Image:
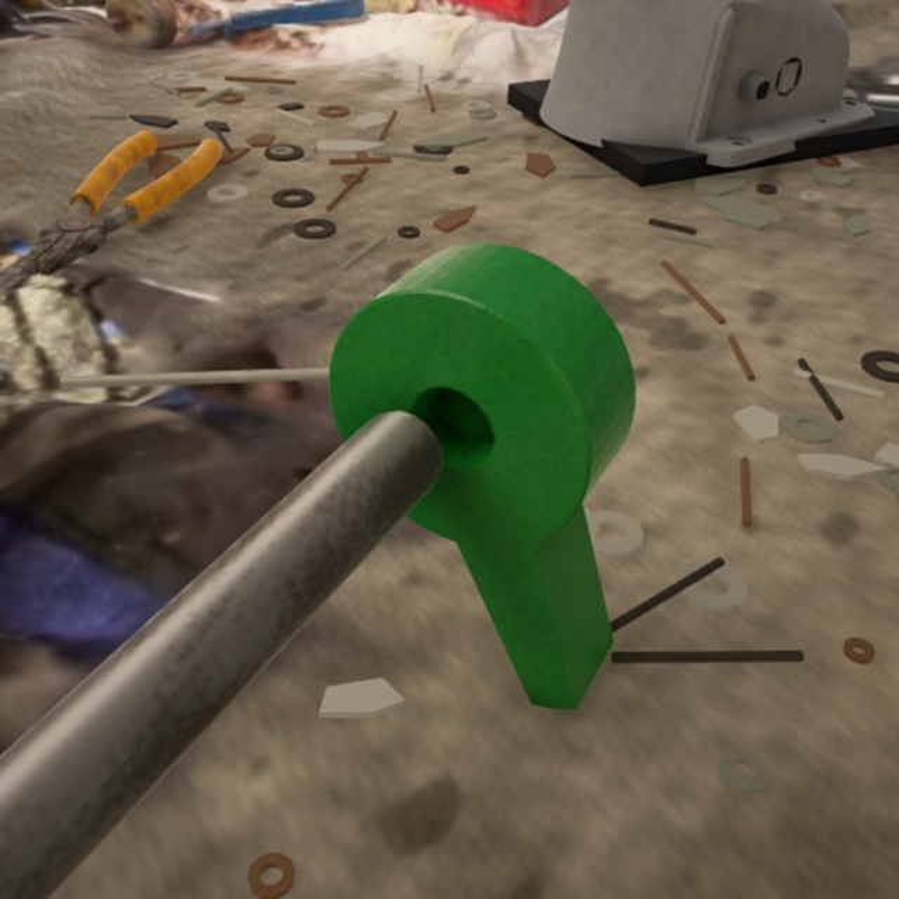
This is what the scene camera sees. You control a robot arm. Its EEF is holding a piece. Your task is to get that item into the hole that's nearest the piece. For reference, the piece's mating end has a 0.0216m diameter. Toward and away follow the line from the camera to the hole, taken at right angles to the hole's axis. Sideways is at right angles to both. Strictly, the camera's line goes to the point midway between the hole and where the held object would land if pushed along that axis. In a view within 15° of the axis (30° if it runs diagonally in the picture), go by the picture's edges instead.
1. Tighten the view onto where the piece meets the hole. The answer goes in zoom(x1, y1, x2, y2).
zoom(170, 280, 570, 680)
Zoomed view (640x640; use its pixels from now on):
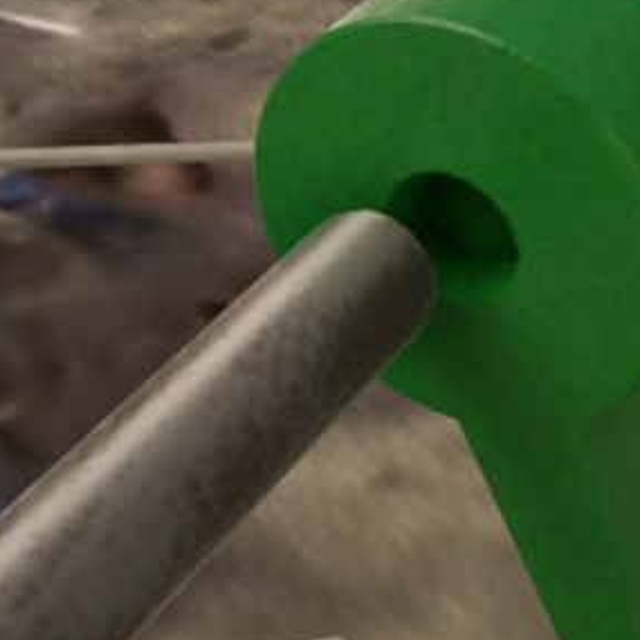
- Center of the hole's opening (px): (449, 239)
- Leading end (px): (380, 266)
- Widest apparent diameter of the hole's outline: 155 px
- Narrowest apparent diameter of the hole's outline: 112 px
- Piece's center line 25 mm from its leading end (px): (288, 358)
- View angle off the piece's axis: 47°
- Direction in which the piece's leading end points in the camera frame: [0.49, -0.52, 0.70]
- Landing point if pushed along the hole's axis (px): (399, 247)
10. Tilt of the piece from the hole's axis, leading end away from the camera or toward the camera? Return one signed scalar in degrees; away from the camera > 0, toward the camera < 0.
-1
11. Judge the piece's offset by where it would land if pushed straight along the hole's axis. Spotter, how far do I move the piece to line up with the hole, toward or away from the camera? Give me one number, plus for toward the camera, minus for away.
+8.8 mm
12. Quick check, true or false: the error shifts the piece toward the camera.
False
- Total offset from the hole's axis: 9.9 mm
